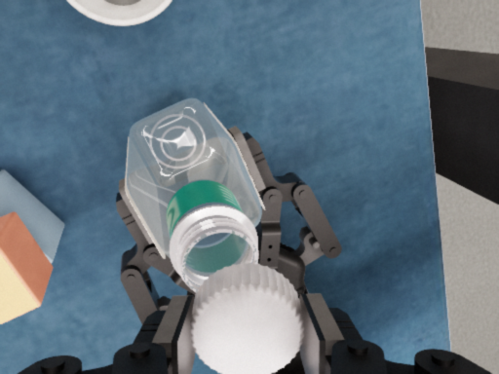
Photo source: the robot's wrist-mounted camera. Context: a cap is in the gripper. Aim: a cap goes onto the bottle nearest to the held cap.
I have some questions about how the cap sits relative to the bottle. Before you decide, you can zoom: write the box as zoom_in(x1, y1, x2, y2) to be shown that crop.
zoom_in(150, 174, 350, 374)
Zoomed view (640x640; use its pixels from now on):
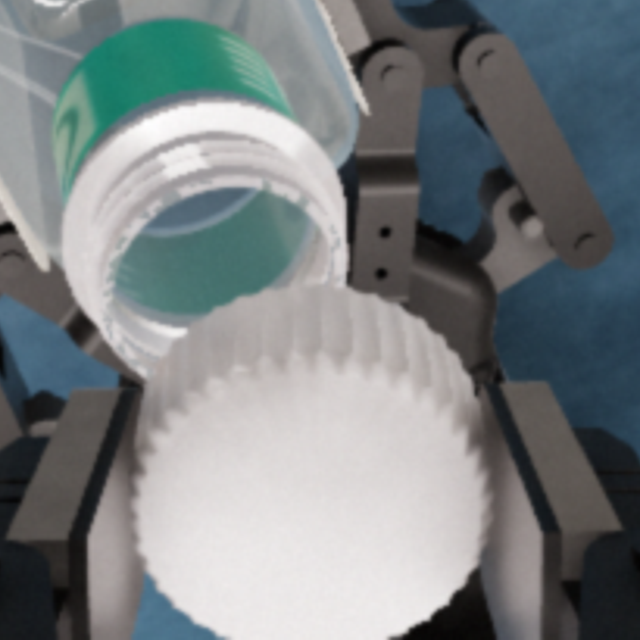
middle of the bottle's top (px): [226, 289]
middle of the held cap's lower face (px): [309, 432]
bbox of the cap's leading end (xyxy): [137, 280, 481, 571]
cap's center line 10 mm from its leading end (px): [309, 492]
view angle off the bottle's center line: 32°
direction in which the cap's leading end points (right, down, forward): [-0.01, -0.35, 0.94]
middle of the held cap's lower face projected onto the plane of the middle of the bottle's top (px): [261, 310]
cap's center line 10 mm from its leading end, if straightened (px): [332, 490]

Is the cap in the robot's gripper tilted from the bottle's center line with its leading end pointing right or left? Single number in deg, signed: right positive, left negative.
12

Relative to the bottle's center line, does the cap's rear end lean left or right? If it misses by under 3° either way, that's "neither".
left

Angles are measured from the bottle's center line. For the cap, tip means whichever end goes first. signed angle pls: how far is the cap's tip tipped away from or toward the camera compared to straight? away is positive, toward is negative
+4°

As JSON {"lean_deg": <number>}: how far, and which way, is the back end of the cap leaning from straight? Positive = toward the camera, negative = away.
{"lean_deg": 4}

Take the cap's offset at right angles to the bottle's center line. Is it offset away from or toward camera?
Away

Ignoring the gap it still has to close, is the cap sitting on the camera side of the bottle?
No
